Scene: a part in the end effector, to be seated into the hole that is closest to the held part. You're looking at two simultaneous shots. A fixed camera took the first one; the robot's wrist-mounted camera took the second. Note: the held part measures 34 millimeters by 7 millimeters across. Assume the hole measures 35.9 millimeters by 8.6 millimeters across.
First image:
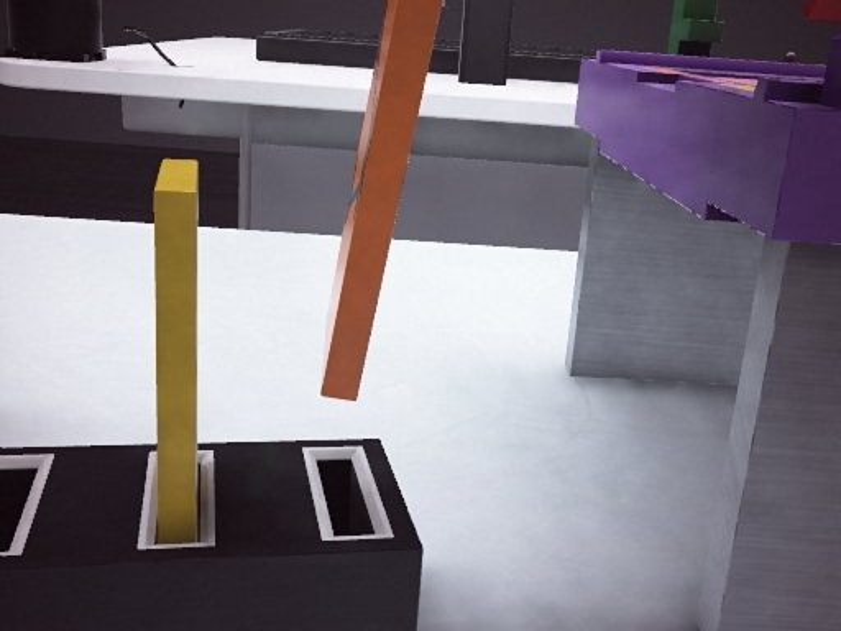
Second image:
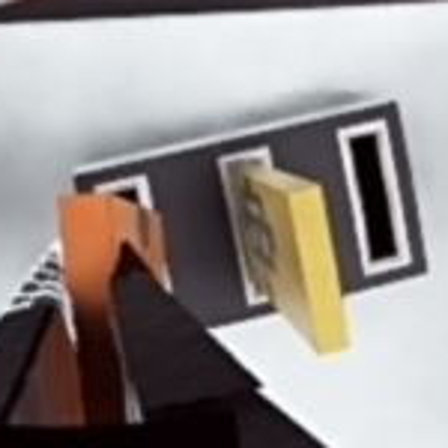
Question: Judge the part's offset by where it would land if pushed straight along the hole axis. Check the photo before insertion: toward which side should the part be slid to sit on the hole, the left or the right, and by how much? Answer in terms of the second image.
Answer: The left, 2 mm
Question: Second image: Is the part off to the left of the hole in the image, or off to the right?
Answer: It's off to the right.
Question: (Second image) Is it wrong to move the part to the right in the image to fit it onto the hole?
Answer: Yes
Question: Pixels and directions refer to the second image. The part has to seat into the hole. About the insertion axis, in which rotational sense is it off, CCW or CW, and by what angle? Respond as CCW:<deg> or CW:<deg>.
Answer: CW:7
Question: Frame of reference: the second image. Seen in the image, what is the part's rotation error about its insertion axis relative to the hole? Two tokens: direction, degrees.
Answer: clockwise 7
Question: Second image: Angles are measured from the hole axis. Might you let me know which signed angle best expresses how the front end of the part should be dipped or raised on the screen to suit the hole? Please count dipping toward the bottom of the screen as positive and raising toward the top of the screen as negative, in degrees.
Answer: -9°
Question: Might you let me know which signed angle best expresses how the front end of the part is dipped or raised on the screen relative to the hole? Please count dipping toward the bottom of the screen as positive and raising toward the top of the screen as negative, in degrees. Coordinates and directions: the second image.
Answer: +9°
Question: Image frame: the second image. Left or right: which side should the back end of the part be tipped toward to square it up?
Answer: Right
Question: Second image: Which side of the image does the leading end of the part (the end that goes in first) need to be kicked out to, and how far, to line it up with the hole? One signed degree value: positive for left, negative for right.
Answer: 8°
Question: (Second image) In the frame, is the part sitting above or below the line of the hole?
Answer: Below
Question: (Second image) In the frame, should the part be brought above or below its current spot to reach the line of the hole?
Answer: Above
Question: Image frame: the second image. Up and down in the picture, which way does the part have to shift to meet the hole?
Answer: Up
